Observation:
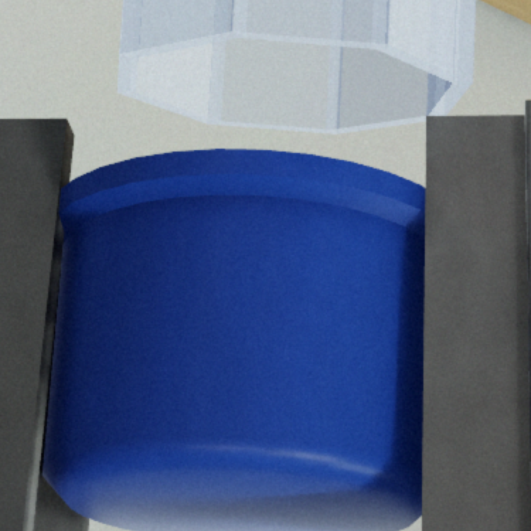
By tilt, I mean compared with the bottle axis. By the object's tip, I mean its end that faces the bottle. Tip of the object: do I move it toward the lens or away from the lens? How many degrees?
Toward the lens, 9.6°

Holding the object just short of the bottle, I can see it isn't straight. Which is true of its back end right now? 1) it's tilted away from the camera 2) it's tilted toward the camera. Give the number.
2

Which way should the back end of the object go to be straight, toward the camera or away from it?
Away from the camera, by 9.6°.

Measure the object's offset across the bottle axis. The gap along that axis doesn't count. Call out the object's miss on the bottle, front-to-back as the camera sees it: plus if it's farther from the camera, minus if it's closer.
+12 mm

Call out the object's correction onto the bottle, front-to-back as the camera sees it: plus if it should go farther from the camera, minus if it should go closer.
-12 mm

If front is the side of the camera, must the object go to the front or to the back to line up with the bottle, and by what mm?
To the front, 12 mm.

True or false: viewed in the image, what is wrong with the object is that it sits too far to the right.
False
